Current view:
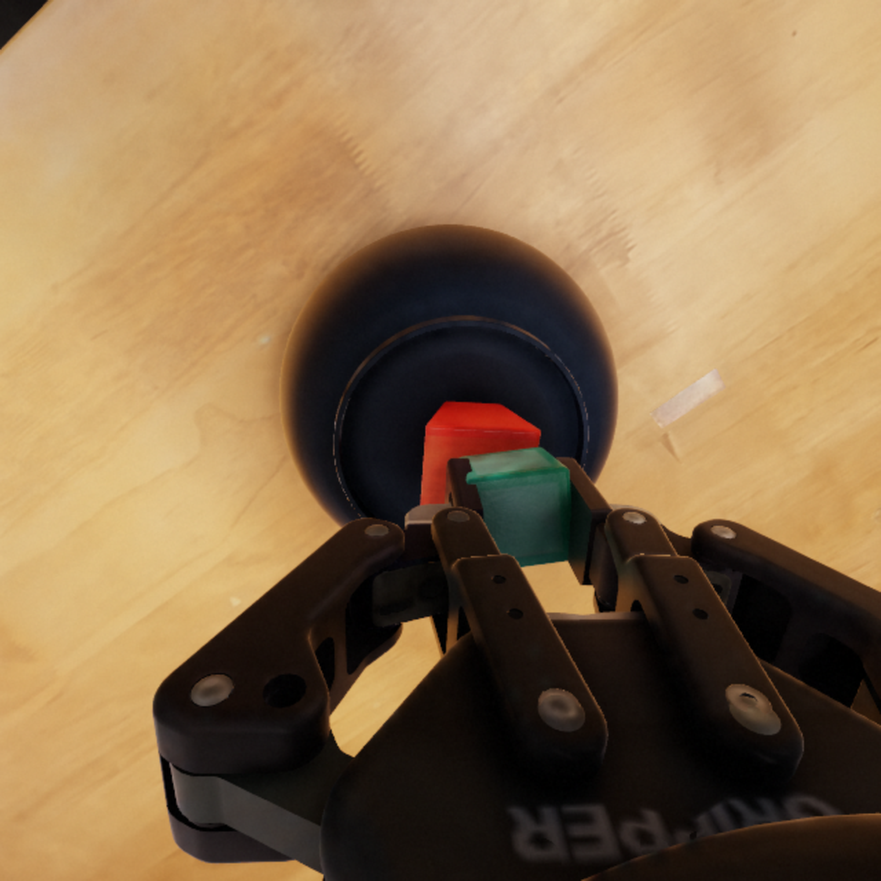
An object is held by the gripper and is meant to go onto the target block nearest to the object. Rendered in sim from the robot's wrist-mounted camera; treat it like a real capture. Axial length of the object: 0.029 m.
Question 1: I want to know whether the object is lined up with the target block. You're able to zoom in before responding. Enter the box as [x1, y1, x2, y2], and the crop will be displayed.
[350, 310, 630, 590]
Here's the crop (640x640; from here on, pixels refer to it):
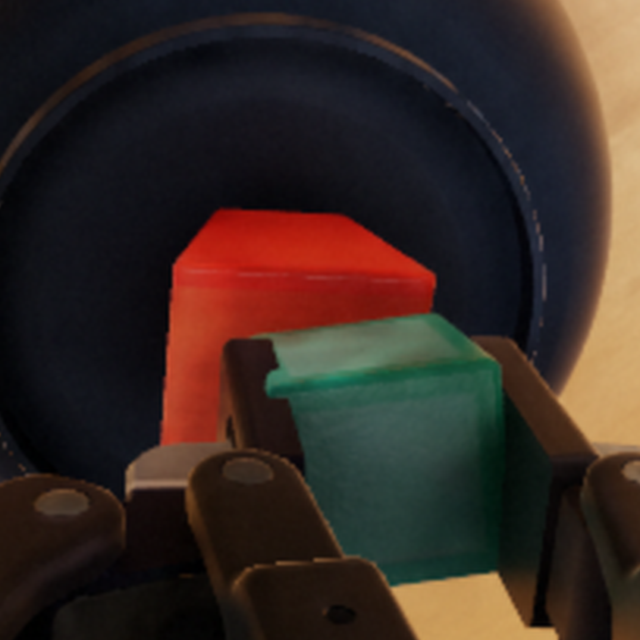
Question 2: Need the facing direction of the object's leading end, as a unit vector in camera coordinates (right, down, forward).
[-0.07, -0.19, 0.98]
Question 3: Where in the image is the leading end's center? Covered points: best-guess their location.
(349, 414)
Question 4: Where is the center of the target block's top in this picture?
(295, 385)
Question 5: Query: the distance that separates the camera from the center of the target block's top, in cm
19.2 cm
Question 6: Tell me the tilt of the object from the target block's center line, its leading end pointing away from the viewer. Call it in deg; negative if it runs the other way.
10
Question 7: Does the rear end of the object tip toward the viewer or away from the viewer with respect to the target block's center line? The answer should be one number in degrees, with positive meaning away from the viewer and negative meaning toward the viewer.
-10
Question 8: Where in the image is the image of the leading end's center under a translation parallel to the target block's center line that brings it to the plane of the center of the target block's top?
(332, 372)
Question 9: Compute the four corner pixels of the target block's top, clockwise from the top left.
(174, 263), (438, 275), (404, 497), (158, 490)
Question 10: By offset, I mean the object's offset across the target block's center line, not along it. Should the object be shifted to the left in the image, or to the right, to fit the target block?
It should be shifted to the left.
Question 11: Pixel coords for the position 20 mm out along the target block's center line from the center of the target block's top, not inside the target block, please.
(315, 447)
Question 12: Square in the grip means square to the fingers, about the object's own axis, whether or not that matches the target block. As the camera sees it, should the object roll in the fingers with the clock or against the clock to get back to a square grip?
with the clock
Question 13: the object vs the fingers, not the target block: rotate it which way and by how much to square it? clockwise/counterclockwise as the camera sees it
clockwise, 8°
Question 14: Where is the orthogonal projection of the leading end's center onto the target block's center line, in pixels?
(309, 429)
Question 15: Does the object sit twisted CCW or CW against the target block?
It sits twisted 10° CCW.
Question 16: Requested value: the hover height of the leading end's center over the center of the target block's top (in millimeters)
15 mm
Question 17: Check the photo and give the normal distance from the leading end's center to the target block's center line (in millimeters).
6 mm
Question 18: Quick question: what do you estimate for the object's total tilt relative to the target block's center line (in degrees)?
10°
